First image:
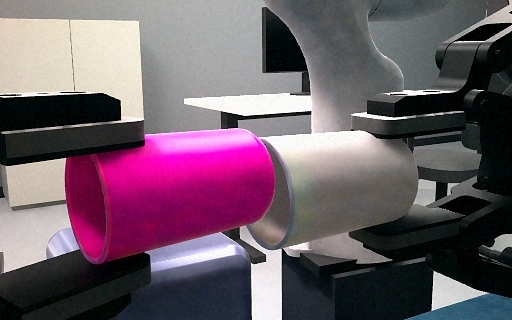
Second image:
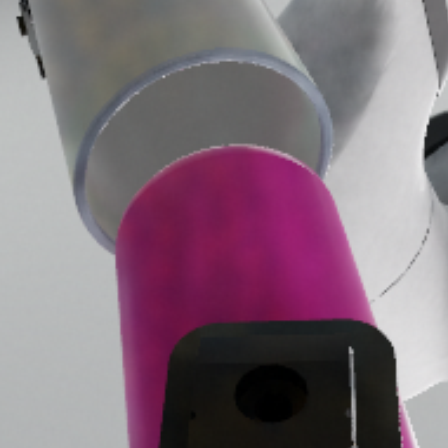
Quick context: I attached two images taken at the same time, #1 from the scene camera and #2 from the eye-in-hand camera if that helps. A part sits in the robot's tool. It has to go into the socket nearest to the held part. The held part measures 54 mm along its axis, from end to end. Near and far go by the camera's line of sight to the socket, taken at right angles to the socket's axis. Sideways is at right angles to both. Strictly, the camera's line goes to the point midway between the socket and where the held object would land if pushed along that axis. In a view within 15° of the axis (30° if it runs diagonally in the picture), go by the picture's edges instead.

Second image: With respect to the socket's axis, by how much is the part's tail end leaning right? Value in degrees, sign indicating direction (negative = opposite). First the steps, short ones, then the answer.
Leading end at (223, 219)
10 mm back along its center line: (237, 271)
If it were straight, that would be at (246, 268)
The difference has a component of 9.1 px left
At about 7.88 px/mm, that's 9.1 / 7.88 = 1.2 mm
Its tail end leans asin(1.2 / 10) = 7° that way, so its leading end points right
Answer: -7
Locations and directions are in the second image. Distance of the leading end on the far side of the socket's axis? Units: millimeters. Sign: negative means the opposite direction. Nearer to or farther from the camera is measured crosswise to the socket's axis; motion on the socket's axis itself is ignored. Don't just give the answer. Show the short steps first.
The second image: leading end at (223, 219), socket at (207, 167)
The first image: leading end at (251, 174), socket at (261, 194)
Let g be the gap along the axis, d the offset away from the second image's camera, and s the offset to the right in the second image
s ≈ -1.0 mm
In the second image it looks 7.1 mm out along the axis: 0.66 g + 0.75 d = 7.1
In the first image it looks 2.1 mm out along the axis: 0.88 g - 0.04 d + 0.48 s = 2.1
Solving: g = 3.2 mm, d = 6.6 mm
Answer: 6.6
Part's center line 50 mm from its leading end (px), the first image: (95, 200)
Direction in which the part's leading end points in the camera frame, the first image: [0.81, -0.12, 0.57]
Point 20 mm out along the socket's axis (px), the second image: (254, 267)
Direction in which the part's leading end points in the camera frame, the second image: [-0.15, -0.51, 0.85]
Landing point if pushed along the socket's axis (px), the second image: (216, 204)
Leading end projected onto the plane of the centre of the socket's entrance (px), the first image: (260, 173)
